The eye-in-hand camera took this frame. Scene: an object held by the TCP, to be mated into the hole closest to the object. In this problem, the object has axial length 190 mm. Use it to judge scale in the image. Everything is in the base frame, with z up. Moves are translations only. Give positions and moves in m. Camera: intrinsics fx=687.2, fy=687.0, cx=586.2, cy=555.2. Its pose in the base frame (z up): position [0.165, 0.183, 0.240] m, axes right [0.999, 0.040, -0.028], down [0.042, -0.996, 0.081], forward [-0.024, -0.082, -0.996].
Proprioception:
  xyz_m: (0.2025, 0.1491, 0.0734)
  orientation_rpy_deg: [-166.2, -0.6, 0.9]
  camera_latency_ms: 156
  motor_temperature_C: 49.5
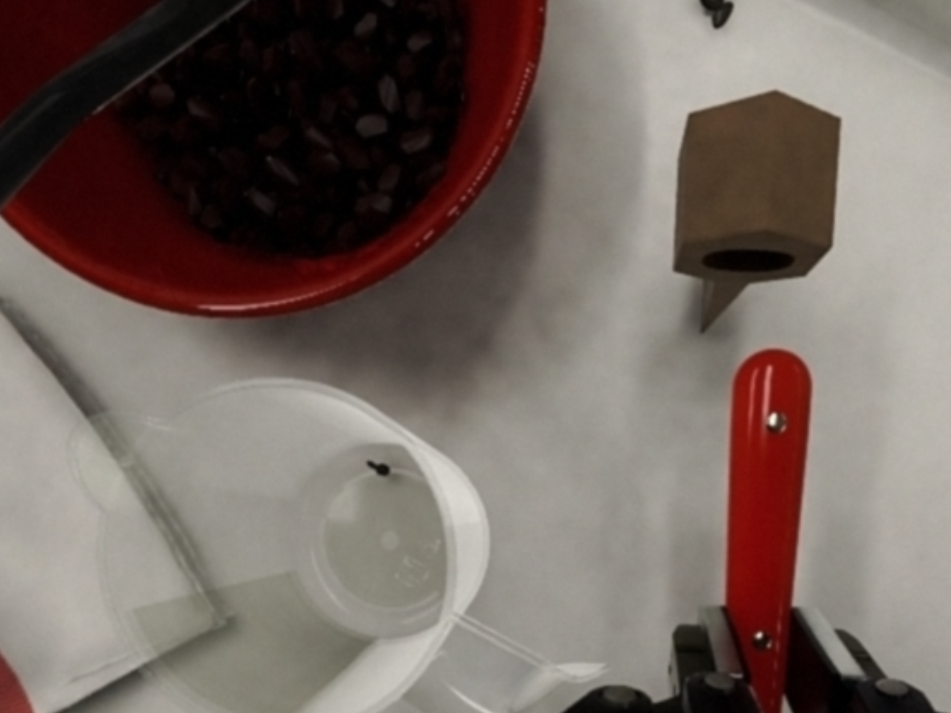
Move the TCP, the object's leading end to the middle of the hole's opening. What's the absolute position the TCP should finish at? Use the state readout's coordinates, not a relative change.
(0.1967, 0.1701, 0.0669)
